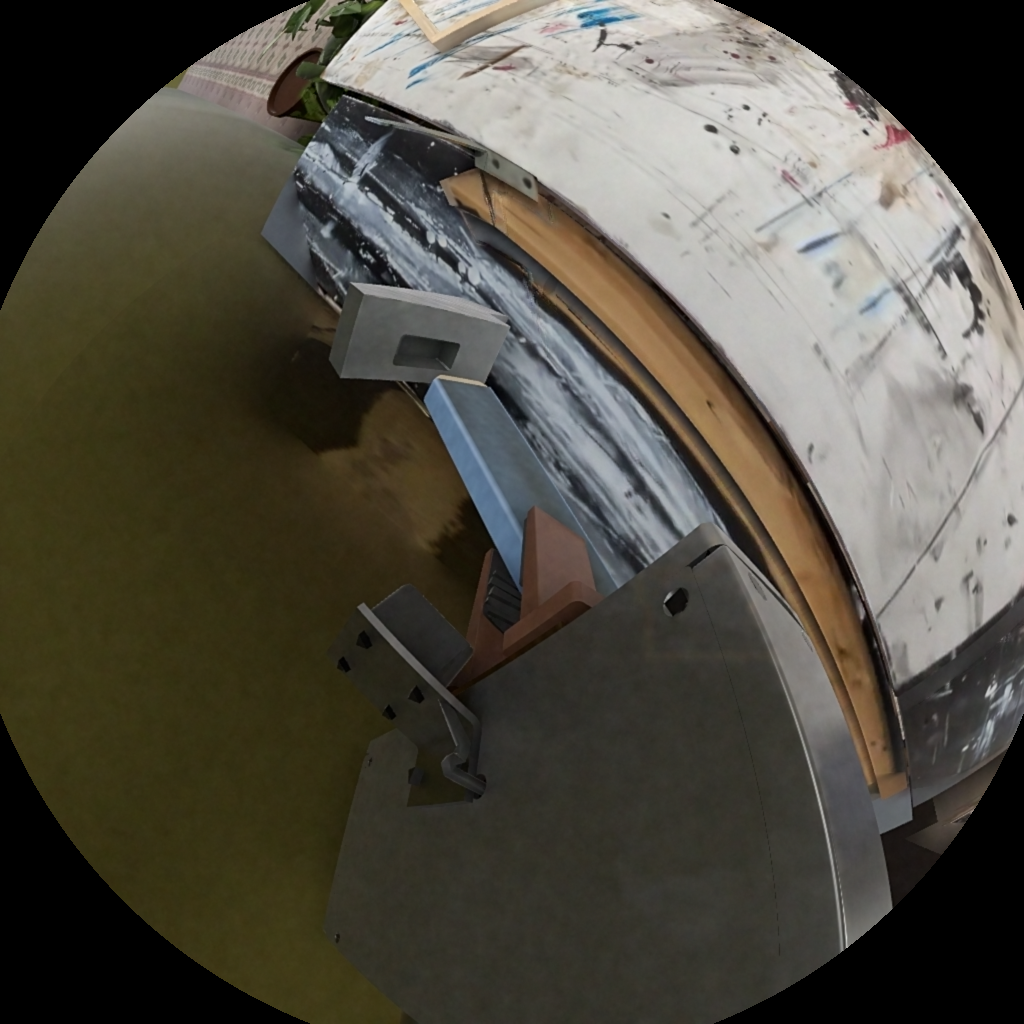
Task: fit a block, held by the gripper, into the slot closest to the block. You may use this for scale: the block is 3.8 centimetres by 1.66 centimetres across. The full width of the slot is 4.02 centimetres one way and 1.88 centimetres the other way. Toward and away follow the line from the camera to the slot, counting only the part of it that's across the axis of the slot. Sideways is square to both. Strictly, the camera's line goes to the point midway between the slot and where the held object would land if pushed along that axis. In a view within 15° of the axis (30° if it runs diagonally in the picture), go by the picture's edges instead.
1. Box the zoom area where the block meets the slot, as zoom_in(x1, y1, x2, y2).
zoom_in(300, 260, 580, 540)
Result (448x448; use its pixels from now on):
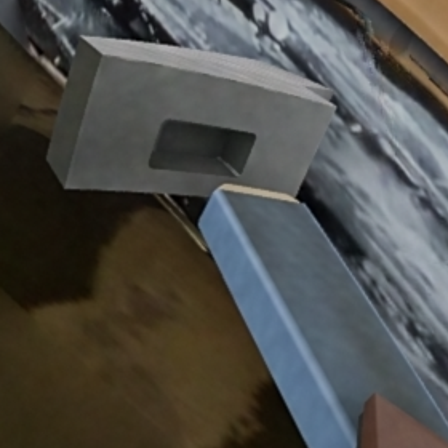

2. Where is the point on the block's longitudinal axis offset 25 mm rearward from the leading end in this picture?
[275, 252]

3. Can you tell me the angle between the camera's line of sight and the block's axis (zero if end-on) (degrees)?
44

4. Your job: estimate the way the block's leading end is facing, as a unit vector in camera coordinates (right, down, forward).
[-0.44, -0.79, 0.43]

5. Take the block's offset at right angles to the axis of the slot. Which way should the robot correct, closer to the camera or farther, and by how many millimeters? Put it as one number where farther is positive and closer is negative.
-16.6 mm

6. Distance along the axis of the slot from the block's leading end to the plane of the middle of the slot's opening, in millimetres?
20.2 mm

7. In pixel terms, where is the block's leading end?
[248, 206]

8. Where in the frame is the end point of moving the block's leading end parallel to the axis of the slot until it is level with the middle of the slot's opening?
[221, 181]

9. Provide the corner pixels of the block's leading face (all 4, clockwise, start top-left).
[218, 182], [294, 196], [275, 228], [200, 218]

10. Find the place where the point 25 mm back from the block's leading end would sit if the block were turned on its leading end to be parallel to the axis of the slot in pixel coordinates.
[286, 243]

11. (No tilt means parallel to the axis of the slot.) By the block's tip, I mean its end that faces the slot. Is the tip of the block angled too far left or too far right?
Too far right

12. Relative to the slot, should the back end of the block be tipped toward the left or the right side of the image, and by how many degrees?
Toward the right side, 11 degrees

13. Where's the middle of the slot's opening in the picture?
[204, 149]

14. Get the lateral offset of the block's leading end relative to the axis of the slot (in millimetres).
17.1
